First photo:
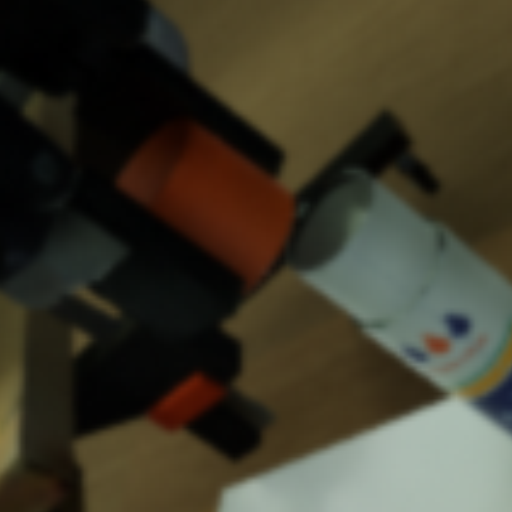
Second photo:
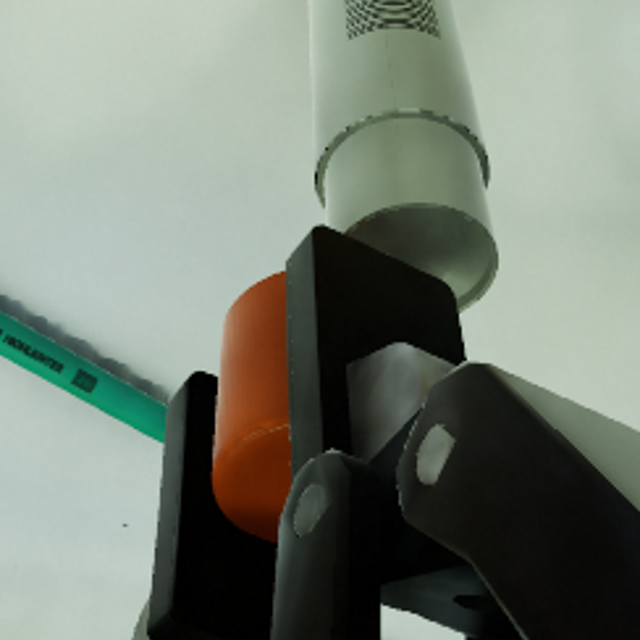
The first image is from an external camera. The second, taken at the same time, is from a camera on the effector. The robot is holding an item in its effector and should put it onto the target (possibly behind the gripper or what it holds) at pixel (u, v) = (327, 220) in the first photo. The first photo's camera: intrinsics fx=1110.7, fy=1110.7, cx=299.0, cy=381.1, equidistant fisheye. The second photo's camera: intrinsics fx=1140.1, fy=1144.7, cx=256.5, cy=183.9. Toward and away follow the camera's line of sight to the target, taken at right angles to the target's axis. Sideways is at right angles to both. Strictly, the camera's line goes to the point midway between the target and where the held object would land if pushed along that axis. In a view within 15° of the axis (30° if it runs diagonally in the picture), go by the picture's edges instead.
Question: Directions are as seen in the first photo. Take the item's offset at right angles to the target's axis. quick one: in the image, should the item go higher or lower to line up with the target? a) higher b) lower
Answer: a

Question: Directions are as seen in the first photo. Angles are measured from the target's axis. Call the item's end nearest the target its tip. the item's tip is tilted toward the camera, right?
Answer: yes

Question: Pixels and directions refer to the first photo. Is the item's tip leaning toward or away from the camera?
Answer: It's leaning toward the camera.
